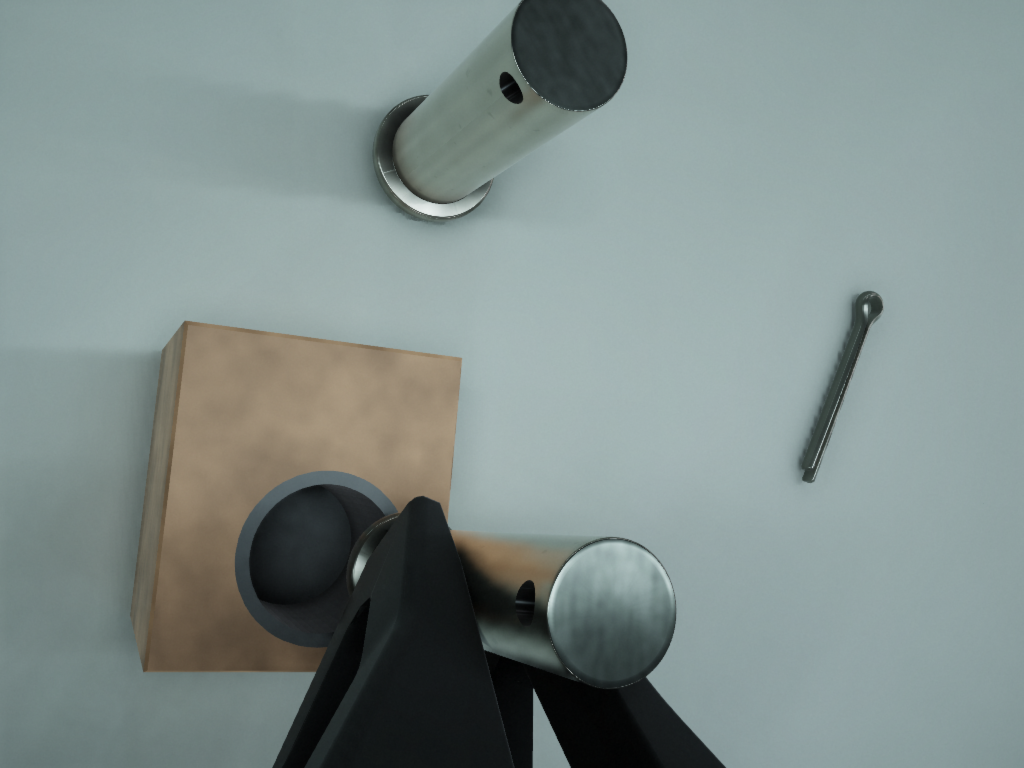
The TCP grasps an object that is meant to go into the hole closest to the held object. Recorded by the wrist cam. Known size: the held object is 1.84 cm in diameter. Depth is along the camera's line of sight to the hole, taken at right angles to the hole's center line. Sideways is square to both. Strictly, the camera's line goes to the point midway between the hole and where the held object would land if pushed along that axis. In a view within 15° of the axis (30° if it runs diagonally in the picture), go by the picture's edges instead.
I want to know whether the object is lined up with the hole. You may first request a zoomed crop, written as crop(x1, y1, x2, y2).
crop(200, 228, 740, 768)
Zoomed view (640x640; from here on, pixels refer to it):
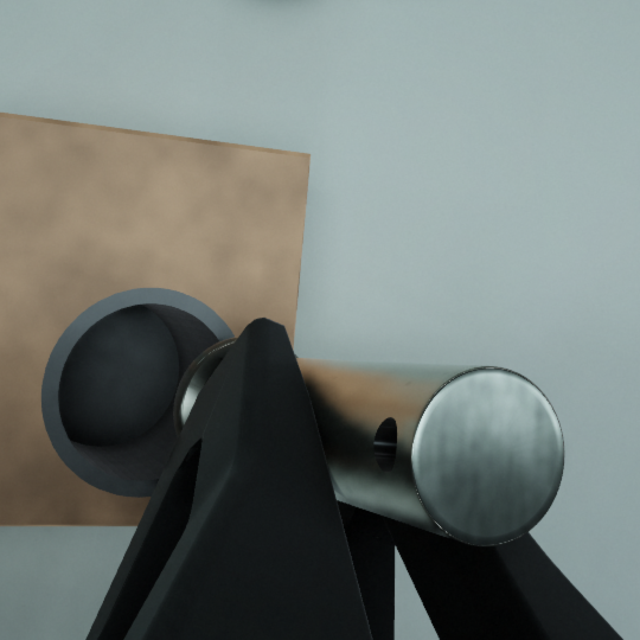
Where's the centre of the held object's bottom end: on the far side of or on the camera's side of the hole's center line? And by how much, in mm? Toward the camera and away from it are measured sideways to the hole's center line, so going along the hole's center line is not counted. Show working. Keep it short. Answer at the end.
Leading end at [244, 409], hole at [148, 391]
Gap along the axis ≈ 1.5 mm
Pushed straight in, it lands at [240, 408]
Its miss has a component of 90.8 px away from the camera
Scale that way ≈ 7.69 px/mm
Offset = 90.8 / 7.69 = 11.8 mm
So: Far side, 11.8 mm
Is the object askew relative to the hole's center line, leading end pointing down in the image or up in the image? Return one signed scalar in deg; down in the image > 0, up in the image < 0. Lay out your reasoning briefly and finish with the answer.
Leading end at [244, 409]
50 mm back along its center line: [417, 442]
If it were straight, that would be at [416, 481]
The difference has a component of 35.9 px up in the image
At about 11.84 px/mm, that's 35.9 / 11.84 = 3.0 mm
Its rear end leans asin(3.0 / 50) = 3° that way, so its leading end points down in the image
So: 3
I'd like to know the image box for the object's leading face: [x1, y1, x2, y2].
[172, 336, 312, 485]
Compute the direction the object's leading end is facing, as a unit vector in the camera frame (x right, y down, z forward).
[-0.40, 0.12, 0.91]
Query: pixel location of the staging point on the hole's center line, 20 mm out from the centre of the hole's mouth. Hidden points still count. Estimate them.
[189, 411]
